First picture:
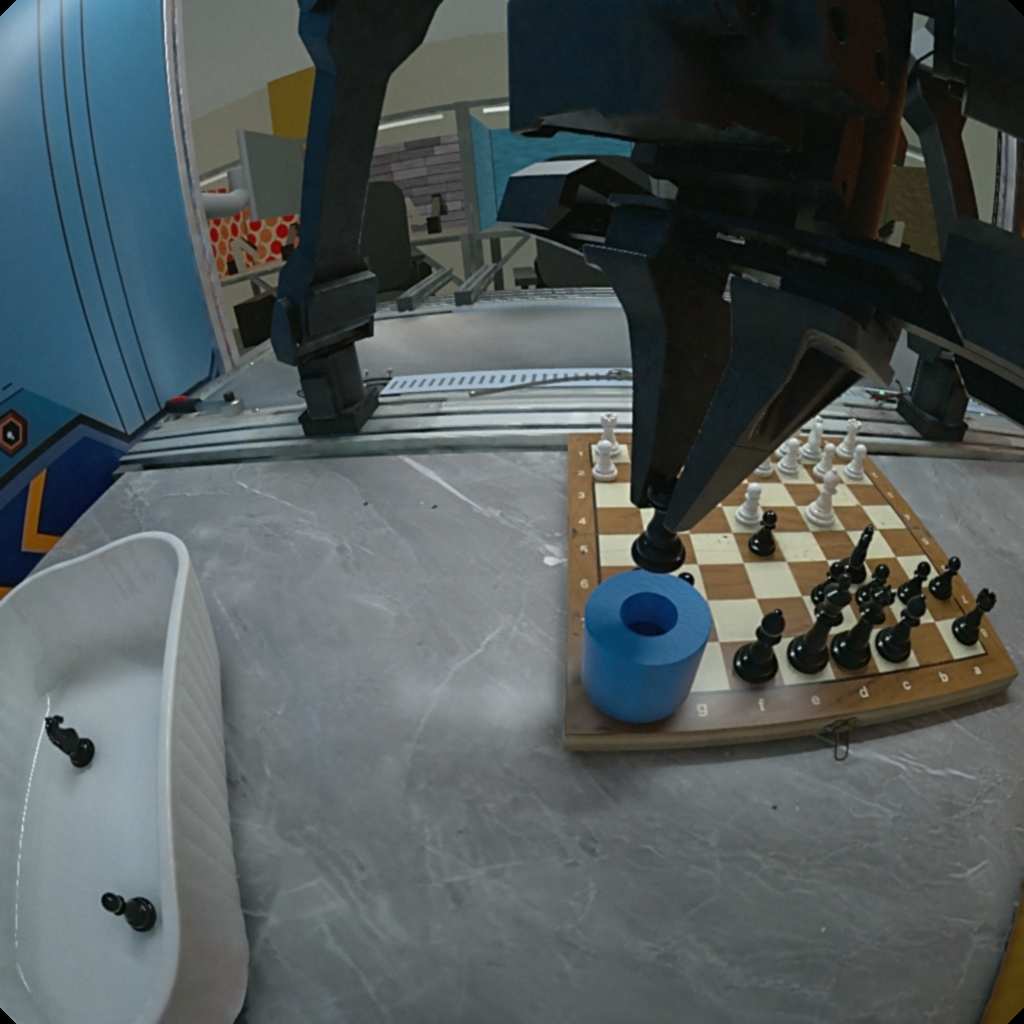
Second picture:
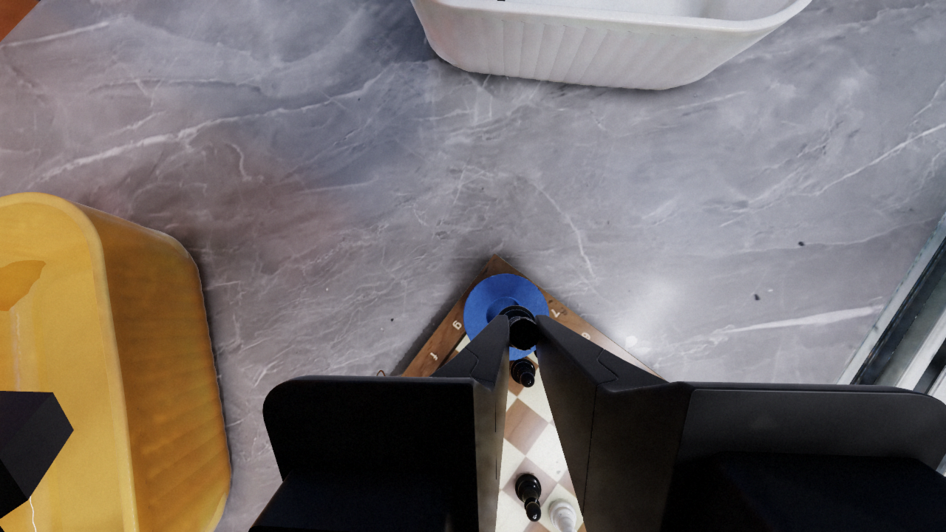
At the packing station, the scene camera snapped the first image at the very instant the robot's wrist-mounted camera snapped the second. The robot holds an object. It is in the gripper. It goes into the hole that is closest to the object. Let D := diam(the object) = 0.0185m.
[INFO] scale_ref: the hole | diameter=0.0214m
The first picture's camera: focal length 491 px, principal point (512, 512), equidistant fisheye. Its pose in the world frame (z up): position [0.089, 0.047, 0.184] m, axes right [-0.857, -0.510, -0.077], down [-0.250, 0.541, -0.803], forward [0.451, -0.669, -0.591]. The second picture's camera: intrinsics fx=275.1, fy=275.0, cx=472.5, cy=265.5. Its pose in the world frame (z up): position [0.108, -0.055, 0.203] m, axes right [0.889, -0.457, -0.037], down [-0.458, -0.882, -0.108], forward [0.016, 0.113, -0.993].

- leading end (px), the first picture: (657, 556)
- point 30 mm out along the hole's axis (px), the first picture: (659, 550)
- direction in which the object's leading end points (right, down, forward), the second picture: [0.04, 0.11, 0.99]
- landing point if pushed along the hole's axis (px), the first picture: (649, 607)
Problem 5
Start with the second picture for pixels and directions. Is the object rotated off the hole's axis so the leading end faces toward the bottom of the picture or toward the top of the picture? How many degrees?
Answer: 0 deg
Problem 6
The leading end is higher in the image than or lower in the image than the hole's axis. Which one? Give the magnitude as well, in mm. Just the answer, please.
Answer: lower, 2.3 mm
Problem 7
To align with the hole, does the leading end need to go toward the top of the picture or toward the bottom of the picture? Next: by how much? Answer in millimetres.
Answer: up, 2.3 mm
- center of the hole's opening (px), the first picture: (649, 613)
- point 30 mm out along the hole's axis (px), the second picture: (511, 321)
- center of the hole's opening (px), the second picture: (506, 316)
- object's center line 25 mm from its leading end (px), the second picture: (522, 333)
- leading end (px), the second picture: (515, 325)
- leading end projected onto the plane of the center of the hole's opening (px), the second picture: (509, 320)
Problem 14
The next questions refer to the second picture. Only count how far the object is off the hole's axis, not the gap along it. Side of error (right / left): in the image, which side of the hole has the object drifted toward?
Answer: Right
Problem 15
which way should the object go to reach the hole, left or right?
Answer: left
